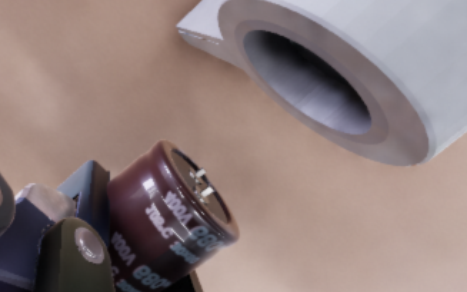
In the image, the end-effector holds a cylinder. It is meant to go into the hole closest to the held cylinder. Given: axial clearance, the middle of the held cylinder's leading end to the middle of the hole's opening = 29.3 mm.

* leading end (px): [207, 177]
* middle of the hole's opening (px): [297, 82]
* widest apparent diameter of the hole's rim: 155 px
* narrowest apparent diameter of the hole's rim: 55 px
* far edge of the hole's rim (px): [282, 97]
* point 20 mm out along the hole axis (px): [228, 143]
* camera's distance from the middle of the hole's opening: 7.4 cm
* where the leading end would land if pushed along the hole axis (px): [299, 98]

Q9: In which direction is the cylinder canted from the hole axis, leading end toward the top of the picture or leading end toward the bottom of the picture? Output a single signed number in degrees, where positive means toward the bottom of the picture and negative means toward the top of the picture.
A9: 4.0

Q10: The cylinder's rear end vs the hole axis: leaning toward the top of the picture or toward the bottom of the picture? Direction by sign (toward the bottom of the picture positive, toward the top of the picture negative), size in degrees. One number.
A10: -4.0

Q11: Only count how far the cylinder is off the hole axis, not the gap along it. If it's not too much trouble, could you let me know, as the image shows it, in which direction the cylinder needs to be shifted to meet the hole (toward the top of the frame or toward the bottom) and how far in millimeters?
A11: Toward the top of the frame, 2.9 mm

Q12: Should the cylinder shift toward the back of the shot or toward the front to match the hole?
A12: Toward the front

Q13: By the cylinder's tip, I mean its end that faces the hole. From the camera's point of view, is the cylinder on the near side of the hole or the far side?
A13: The far side.

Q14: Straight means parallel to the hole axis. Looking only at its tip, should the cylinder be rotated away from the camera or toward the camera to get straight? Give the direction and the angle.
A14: Away from the camera, 6.7°

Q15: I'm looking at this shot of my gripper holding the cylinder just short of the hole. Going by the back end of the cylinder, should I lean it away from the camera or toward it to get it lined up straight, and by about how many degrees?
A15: Toward the camera, 6.7°
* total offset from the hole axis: 7.7 mm
